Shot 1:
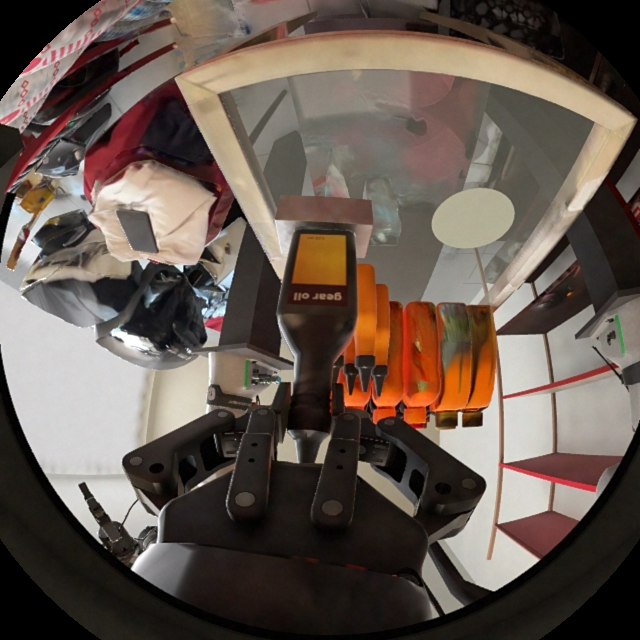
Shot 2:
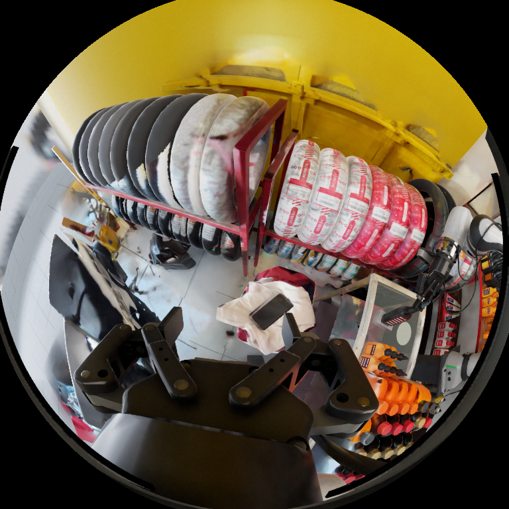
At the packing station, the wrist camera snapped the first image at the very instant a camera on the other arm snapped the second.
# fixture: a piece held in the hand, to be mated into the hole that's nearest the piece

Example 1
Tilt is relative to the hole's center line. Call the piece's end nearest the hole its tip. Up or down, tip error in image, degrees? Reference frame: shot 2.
Down 11.5°
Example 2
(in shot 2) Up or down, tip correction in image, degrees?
Up 11.5°
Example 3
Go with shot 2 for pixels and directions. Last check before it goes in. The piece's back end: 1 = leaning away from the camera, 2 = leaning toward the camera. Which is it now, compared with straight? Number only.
1
